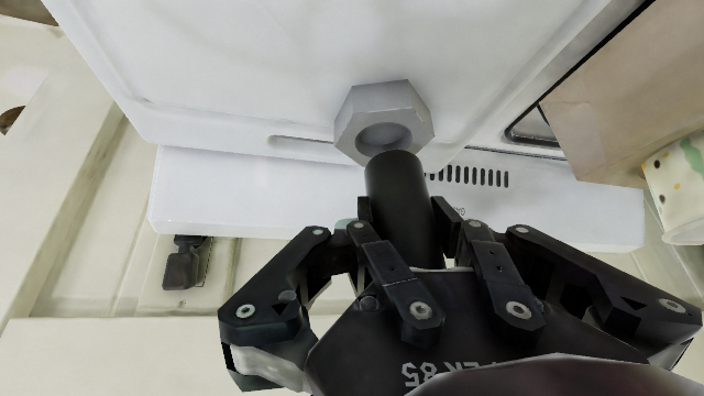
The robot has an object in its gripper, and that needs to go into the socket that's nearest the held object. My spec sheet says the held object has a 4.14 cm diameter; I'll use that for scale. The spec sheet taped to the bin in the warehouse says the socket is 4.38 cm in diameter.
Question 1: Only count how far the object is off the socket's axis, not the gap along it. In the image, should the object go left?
Yes

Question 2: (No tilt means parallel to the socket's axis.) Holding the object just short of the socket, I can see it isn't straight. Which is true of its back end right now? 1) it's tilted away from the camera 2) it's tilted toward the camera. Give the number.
2

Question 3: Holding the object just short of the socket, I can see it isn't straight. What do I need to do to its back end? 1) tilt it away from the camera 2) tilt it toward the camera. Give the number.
1

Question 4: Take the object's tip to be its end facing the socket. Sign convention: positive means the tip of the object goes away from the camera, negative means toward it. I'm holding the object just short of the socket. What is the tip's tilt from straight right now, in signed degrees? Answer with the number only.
15.7

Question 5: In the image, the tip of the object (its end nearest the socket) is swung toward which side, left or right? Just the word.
left
